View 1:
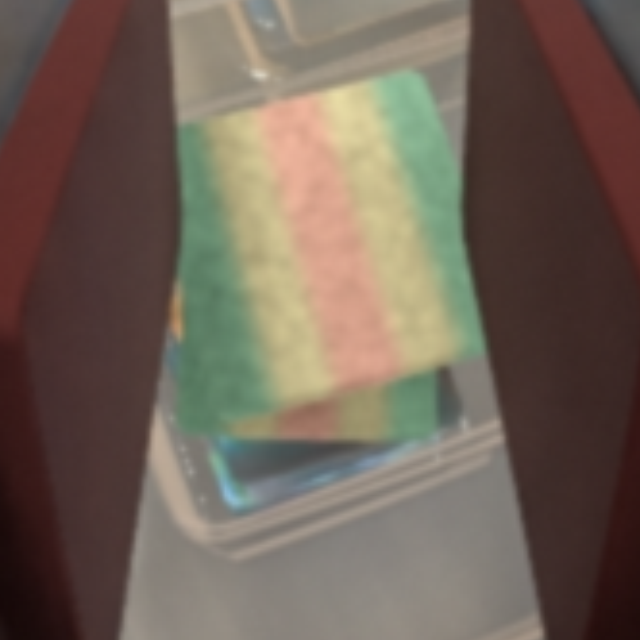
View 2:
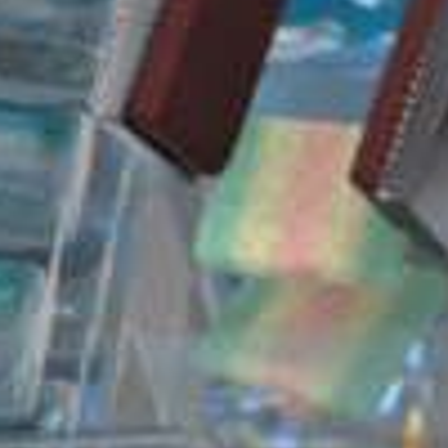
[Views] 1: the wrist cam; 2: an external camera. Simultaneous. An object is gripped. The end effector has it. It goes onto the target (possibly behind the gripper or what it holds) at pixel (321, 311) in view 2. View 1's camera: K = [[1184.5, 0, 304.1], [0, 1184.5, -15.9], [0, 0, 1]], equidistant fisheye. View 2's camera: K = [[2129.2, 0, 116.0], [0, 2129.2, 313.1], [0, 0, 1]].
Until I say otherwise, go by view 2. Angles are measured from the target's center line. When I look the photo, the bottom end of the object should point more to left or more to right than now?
right
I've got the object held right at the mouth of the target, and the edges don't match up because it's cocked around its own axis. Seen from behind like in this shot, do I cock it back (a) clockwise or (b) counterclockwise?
a
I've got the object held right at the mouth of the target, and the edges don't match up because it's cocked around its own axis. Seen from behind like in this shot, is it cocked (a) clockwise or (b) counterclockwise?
b
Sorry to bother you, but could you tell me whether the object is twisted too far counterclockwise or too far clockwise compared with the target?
Counterclockwise
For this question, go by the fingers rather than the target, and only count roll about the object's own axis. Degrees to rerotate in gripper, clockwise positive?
+15°
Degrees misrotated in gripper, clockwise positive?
-15°
